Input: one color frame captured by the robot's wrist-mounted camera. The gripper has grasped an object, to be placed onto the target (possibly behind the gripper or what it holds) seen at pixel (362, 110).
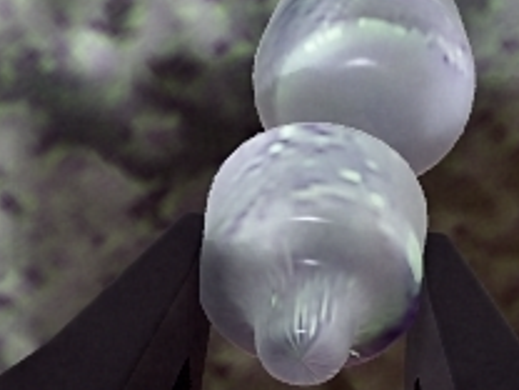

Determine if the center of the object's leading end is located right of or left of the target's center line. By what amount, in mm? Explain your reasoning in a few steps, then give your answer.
Leading end at (318, 205), target at (362, 110)
Gap along the axis ≈ 23.2 mm
Pushed straight on, it lands at (330, 119)
Its miss has a component of 31.0 px left
Scale that way ≈ 7.99 px/mm
Offset = 31.0 / 7.99 = 3.9 mm
Answer: 3.9 mm left
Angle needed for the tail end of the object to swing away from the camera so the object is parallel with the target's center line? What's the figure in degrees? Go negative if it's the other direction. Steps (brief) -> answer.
Leading end at (318, 205)
20 mm back along its center line: (302, 351)
If it were straight, that would be at (304, 311)
The difference has a component of 43.8 px away from the camera
At about 9.67 px/mm, that's 43.8 / 9.67 = 4.5 mm
Its tail end leans asin(4.5 / 20) = 13° that way, so its leading end points towards the camera
Answer: -13
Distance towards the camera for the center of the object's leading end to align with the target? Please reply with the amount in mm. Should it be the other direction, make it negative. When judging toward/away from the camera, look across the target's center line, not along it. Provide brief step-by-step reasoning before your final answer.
Leading end at (318, 205), target at (362, 110)
Gap along the axis ≈ 23.2 mm
Pushed straight on, it lands at (330, 119)
Its miss has a component of 11.6 px away from the camera
Scale that way ≈ 7.39 px/mm
Offset = 11.6 / 7.39 = 1.6 mm
Answer: 1.6
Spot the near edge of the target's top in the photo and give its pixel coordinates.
(369, 45)
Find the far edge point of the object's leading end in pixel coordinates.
(311, 284)
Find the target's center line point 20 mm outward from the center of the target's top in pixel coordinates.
(357, 182)
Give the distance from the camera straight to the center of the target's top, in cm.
13.8 cm
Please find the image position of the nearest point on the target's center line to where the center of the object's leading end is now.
(356, 195)
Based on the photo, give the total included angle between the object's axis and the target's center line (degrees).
13
